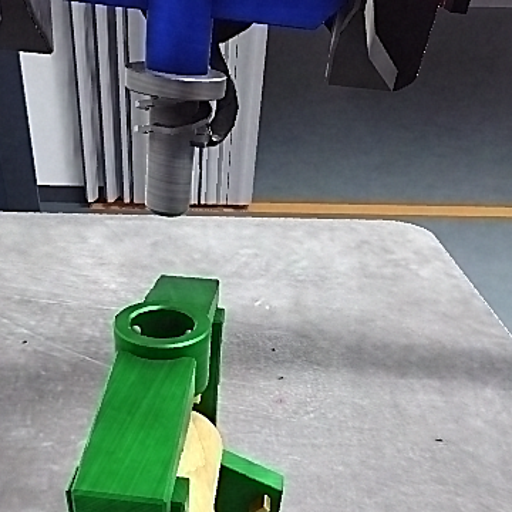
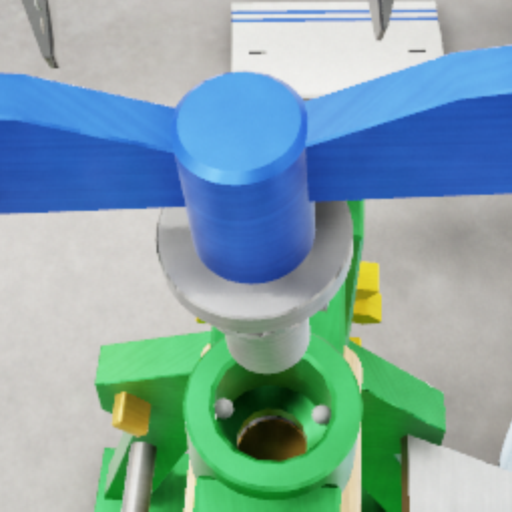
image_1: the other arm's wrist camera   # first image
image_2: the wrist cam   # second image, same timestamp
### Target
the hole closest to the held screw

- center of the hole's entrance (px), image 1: (162, 321)
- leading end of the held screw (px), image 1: (166, 211)
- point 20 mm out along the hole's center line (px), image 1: (162, 252)
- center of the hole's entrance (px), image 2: (272, 402)
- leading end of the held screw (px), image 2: (268, 339)
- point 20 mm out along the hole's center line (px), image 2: (274, 347)
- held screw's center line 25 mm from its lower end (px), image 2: (256, 251)
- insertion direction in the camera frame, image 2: [0.01, 0.60, 0.80]
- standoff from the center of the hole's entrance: 29.4 mm
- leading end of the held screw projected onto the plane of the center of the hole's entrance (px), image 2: (266, 421)
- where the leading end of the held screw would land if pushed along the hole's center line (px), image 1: (166, 316)

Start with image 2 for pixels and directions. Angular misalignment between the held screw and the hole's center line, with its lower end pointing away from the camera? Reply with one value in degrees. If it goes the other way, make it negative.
2

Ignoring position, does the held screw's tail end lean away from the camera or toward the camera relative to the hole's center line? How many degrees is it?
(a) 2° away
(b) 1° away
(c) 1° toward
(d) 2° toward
d

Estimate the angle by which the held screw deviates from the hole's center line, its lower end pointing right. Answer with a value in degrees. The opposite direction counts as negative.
4

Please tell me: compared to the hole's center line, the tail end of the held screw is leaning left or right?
left

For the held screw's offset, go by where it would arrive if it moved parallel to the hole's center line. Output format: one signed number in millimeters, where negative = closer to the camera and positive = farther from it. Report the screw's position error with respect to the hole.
-3.5

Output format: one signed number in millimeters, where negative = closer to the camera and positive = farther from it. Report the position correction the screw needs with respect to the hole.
3.5
